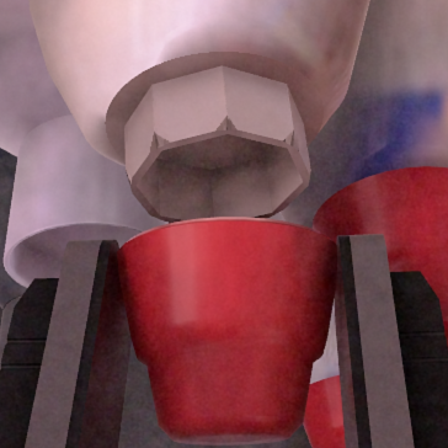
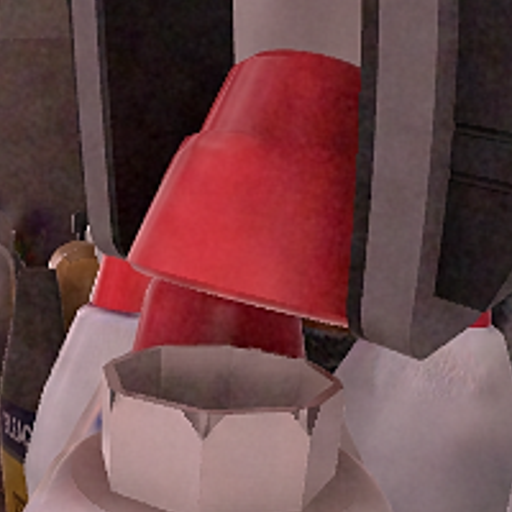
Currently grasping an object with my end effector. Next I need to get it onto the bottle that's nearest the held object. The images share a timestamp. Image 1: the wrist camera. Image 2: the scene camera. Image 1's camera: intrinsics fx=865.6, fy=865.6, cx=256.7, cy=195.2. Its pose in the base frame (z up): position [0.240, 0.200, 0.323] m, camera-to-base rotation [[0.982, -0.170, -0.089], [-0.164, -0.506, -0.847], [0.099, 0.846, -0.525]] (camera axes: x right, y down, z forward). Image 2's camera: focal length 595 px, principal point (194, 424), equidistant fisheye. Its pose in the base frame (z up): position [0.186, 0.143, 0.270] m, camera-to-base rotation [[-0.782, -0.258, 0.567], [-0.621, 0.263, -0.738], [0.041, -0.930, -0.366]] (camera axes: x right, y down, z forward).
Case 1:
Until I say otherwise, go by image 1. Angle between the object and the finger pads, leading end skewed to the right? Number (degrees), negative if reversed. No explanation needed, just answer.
-1
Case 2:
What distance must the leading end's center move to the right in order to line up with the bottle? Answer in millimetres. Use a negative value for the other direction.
-0.2
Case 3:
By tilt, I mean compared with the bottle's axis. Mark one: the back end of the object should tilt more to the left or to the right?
right
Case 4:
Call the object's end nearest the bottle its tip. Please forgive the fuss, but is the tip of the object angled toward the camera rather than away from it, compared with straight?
Yes
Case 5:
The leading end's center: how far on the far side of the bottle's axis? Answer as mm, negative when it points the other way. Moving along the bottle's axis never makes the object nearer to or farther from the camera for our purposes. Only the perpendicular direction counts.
7.7
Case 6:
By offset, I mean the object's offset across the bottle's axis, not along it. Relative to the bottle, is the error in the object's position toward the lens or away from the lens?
Away from the lens
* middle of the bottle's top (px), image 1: (221, 183)
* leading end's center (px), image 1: (228, 253)
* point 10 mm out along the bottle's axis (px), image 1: (226, 240)
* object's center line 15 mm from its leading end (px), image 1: (230, 348)
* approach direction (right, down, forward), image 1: [-0.10, -0.85, 0.52]
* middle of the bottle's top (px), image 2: (220, 372)
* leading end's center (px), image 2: (268, 297)
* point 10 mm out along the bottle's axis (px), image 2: (225, 286)
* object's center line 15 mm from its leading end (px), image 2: (297, 177)
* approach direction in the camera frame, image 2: [-0.04, 0.93, 0.37]
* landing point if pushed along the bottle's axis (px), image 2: (263, 362)
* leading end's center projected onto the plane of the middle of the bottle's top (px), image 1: (224, 208)
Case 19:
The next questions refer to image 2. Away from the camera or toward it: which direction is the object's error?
Away from the camera.
